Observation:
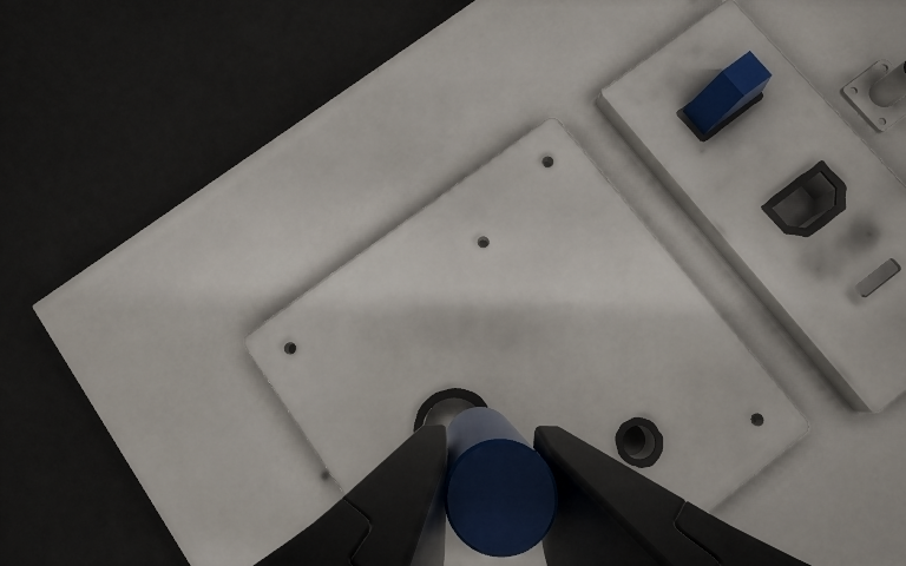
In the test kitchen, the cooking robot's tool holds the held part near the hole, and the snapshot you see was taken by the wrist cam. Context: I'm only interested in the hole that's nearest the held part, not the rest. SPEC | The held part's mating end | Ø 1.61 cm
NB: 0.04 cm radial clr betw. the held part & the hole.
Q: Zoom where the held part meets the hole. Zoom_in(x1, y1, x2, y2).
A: zoom_in(390, 360, 590, 560)
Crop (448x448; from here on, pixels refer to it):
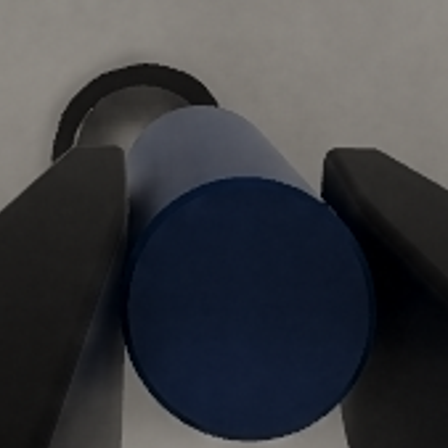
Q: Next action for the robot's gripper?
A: Tilt the held part's tail end 2° left and 4° up in the image, pivoting on its leading end. Shift the held part 6.5 mm left and 0.9 mm up in the image. Then slide it straight in.
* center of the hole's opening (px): (143, 157)
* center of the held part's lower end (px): (201, 187)
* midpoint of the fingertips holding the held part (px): (205, 212)
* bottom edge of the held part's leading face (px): (201, 270)
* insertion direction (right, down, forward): [0.03, 0.17, 0.98]
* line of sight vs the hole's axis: 4°
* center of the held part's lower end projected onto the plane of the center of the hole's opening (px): (197, 165)
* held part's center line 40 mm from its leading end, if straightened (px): (212, 239)
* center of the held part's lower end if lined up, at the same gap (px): (136, 178)
